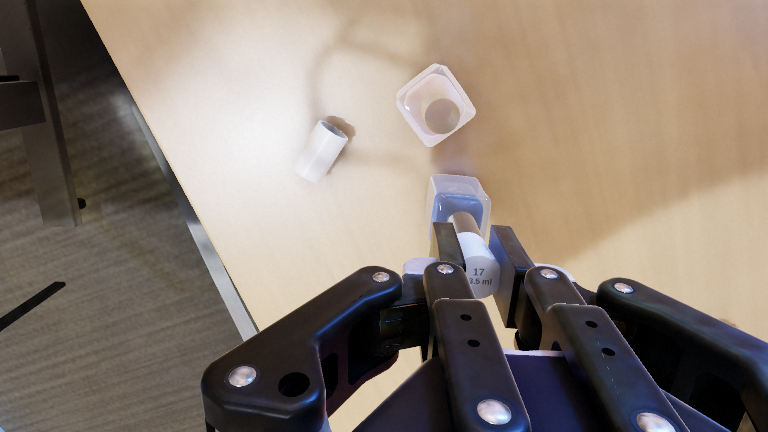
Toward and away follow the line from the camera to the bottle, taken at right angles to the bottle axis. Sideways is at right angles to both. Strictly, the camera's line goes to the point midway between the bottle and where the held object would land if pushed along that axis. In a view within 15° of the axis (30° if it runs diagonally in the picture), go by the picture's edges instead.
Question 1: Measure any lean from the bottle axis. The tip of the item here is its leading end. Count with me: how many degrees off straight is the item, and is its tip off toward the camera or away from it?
6 degrees, away from the camera.
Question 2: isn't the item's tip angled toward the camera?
no
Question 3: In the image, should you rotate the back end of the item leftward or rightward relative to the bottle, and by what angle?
Leftward, 3°
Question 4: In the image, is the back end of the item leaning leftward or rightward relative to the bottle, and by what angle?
Rightward, 3°
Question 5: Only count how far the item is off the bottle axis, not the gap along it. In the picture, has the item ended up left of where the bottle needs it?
Yes
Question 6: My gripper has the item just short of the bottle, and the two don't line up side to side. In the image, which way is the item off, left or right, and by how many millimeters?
Left, 1.9 mm
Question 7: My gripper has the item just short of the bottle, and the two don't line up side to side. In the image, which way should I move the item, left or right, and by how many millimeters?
Right, 1.9 mm
